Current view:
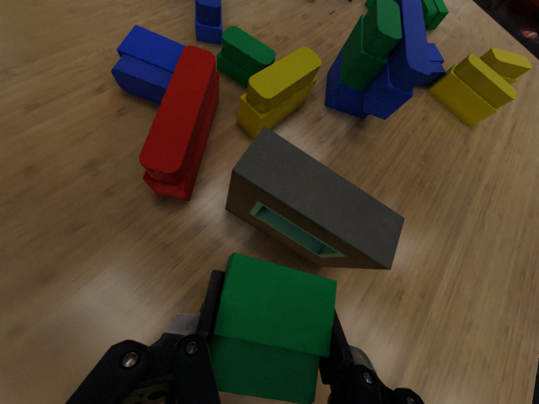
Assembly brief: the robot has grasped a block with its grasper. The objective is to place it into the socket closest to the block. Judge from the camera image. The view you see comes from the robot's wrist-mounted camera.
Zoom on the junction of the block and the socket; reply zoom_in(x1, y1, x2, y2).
zoom_in(140, 84, 460, 404)
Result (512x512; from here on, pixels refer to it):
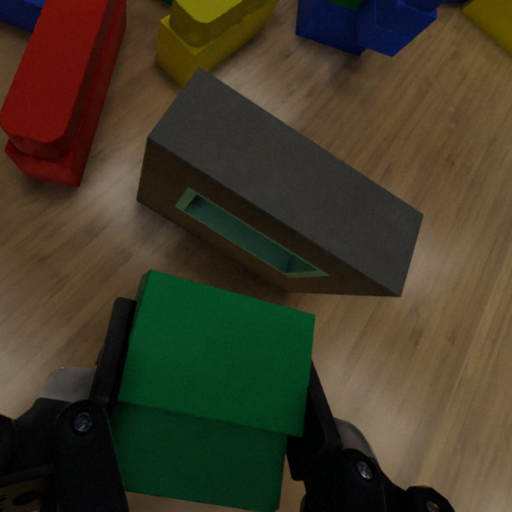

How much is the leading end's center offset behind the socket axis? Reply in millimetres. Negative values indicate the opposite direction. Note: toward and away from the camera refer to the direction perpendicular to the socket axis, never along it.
-20.5

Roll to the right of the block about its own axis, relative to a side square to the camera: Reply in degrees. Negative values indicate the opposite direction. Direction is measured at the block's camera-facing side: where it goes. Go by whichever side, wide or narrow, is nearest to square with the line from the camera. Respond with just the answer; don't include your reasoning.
+18

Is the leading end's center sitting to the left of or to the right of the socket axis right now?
right

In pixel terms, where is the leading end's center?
(223, 294)

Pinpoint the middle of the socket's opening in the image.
(245, 237)

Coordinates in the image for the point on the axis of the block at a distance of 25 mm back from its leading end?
(208, 364)

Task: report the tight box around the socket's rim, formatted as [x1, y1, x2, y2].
[183, 194, 318, 273]

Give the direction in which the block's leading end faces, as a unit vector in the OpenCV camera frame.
[0.23, -0.90, 0.38]

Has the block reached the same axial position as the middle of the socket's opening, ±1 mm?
no

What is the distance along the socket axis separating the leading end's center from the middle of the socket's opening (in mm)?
31.0

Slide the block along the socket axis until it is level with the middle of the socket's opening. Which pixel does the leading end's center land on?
(256, 227)

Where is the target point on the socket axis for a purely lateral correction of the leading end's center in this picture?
(215, 296)

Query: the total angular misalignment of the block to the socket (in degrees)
15
